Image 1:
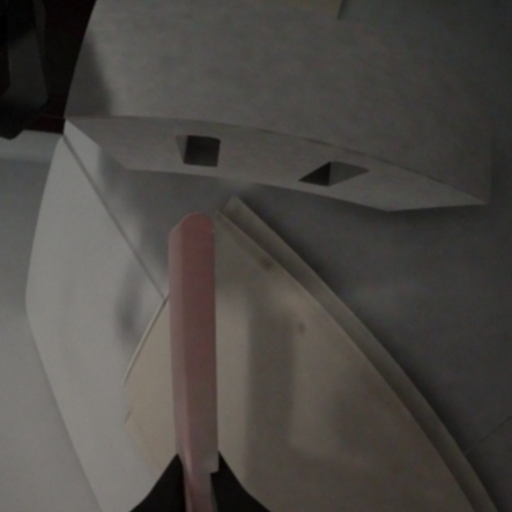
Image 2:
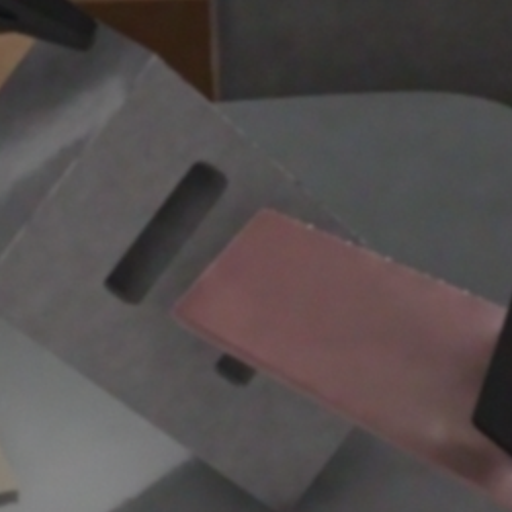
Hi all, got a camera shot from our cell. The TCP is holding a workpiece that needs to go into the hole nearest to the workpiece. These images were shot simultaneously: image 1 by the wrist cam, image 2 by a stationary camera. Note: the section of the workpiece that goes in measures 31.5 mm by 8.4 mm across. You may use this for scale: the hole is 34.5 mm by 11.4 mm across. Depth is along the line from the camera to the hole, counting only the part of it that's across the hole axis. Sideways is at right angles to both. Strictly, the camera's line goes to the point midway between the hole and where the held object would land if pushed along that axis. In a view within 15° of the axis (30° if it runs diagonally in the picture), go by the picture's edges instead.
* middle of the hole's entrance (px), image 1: (199, 153)
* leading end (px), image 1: (187, 219)
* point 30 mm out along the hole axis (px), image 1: (186, 254)
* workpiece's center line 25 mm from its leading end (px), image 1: (188, 307)
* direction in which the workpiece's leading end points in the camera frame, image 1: [-0.01, -0.99, -0.11]
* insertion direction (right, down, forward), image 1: [0.13, -0.97, -0.23]
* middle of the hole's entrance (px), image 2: (167, 232)
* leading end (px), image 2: (217, 264)
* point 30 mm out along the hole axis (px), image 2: (245, 286)
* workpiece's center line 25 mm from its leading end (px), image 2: (305, 306)
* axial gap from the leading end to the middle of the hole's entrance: 0.020 m
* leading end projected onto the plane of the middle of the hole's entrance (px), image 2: (166, 229)
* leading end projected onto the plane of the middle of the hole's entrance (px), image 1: (196, 152)
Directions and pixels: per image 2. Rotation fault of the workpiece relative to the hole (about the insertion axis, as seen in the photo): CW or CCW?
CW
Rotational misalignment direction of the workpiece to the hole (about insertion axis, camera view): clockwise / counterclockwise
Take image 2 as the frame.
clockwise
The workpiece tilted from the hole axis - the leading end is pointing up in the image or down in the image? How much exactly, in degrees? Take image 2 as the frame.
6.5° down
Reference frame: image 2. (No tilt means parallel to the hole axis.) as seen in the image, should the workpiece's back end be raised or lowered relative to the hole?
it should be lowered.
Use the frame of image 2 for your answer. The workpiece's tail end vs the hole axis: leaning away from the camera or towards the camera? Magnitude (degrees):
8.2° away
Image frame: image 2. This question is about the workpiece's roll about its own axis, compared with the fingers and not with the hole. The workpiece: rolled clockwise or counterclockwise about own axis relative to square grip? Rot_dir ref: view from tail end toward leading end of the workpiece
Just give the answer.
clockwise
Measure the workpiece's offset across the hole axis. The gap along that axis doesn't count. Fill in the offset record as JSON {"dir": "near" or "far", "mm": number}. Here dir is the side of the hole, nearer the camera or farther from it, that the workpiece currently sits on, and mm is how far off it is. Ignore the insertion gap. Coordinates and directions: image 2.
{"dir": "near", "mm": 1}
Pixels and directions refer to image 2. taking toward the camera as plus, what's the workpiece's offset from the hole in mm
+1 mm
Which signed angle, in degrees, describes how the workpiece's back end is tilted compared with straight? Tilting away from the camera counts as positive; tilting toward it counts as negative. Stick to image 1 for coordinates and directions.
-7.6°
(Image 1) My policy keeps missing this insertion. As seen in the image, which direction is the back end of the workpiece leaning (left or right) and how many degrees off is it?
Right, 7.3 degrees
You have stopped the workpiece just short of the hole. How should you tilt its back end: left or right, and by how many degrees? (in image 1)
Left, 7.3°
